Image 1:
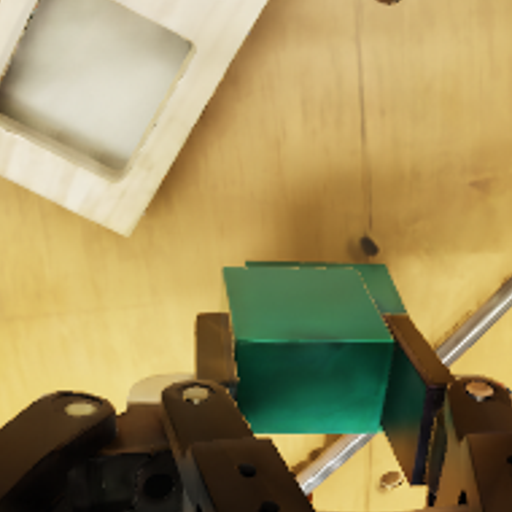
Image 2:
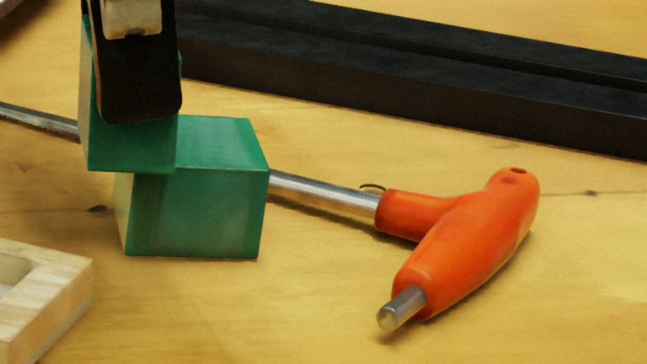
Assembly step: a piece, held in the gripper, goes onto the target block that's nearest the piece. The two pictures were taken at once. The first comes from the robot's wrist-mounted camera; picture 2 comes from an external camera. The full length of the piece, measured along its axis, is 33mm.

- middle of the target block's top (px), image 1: [325, 380]
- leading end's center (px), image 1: [286, 309]
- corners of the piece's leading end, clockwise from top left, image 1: [221, 264], [357, 267], [345, 350], [217, 349]
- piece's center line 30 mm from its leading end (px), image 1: [301, 386]
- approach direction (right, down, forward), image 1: [0.00, -0.44, 0.90]
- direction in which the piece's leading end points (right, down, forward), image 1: [0.00, -0.45, 0.89]
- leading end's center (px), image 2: [124, 151]
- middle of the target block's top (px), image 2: [194, 139]
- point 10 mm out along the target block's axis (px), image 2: [198, 105]
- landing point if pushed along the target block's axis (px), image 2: [124, 152]
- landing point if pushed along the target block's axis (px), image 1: [285, 308]
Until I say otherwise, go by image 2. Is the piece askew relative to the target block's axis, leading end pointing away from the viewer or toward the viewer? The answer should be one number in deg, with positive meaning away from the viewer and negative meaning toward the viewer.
0
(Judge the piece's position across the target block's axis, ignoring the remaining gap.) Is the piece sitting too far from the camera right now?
No
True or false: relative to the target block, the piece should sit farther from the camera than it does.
True
